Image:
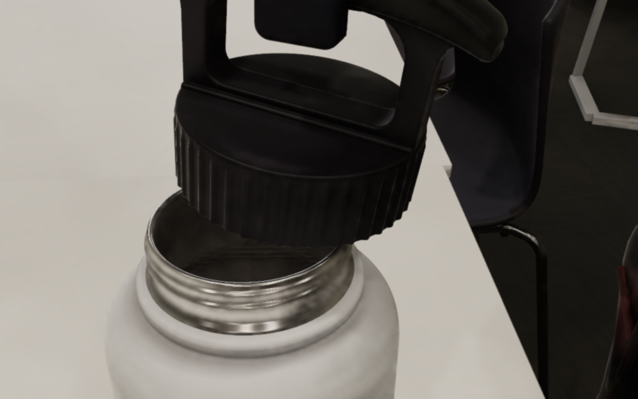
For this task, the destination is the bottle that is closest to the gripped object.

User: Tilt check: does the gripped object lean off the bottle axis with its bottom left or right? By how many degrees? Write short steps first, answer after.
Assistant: Bottom at (295, 175)
30 mm back along its center line: (305, 81)
If it were straight, that would be at (294, 78)
The difference has a component of 11.2 px right
At about 3.74 px/mm, that's 11.2 / 3.74 = 3.0 mm
Its top leans asin(3.0 / 30) = 6° that way, so its bottom points left
Answer: left, 6°

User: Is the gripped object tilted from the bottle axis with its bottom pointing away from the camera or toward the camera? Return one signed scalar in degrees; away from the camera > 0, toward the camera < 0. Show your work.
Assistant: If it were straight, the gripped object would be seen about 59° from end-on
It's seen about 57° from end-on
Its top leans 59 - 57 = 2° toward the camera, so its bottom points away from the camera
Answer: 2

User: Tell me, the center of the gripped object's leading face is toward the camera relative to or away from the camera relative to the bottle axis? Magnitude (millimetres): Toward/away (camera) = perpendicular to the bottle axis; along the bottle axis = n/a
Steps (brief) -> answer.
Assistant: Bottom at (295, 175), bottle at (248, 221)
Gap along the axis ≈ 9.7 mm
Pushed straight on, it lands at (295, 203)
Its miss has a component of 17.1 px away from the camera
Scale that way ≈ 1.9 px/mm
Offset = 17.1 / 1.9 = 9.0 mm
Answer: away, 9.0 mm

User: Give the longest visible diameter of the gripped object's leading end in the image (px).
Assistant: 237 px

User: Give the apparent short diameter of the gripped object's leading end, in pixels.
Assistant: 131 px

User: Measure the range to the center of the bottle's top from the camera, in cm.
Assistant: 22.2 cm

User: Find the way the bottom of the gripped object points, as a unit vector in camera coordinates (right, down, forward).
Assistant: [-0.11, 0.81, 0.57]
